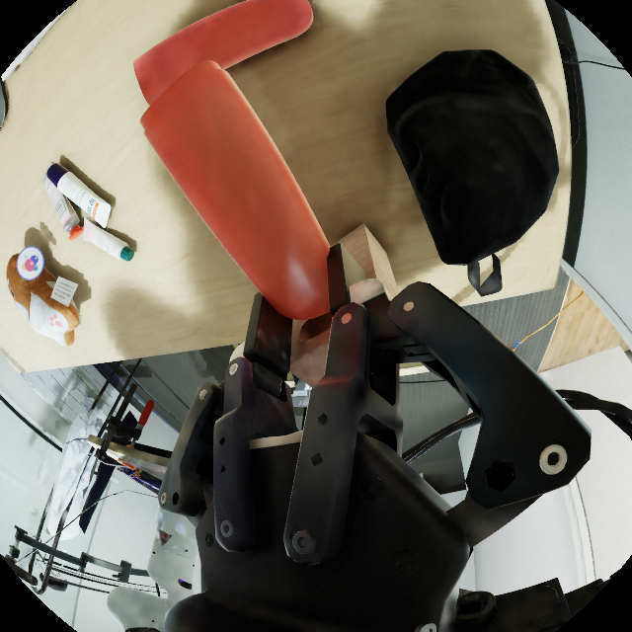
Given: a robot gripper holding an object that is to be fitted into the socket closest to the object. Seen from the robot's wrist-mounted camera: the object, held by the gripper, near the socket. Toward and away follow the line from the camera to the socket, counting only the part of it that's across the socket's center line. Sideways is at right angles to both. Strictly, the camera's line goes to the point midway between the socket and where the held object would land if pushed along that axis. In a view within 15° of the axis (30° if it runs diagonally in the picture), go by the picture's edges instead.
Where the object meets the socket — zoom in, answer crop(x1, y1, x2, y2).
crop(90, 0, 470, 380)
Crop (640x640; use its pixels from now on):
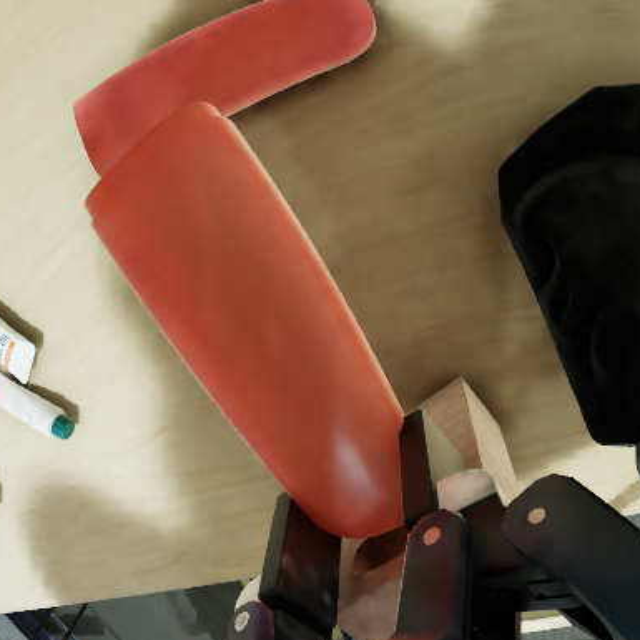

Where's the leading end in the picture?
(389, 524)

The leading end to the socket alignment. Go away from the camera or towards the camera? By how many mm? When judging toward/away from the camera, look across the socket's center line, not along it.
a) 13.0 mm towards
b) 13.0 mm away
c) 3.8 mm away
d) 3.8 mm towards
d

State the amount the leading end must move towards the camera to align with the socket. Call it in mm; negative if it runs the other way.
3.8

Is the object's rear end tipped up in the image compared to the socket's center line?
Yes

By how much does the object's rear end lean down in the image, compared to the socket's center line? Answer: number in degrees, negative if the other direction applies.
-11.4

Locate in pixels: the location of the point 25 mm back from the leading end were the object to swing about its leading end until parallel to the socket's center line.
(328, 464)

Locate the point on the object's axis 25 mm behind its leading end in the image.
(343, 452)

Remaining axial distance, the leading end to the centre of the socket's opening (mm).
2.4 mm

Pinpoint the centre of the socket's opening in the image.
(399, 534)

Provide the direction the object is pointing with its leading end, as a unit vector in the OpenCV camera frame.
[0.49, 0.73, 0.47]

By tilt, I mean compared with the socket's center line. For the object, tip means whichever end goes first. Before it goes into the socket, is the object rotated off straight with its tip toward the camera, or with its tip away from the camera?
It's rotated with its tip away from the camera.

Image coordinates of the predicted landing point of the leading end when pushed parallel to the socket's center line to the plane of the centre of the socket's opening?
(395, 529)

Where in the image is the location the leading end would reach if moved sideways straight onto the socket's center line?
(393, 529)
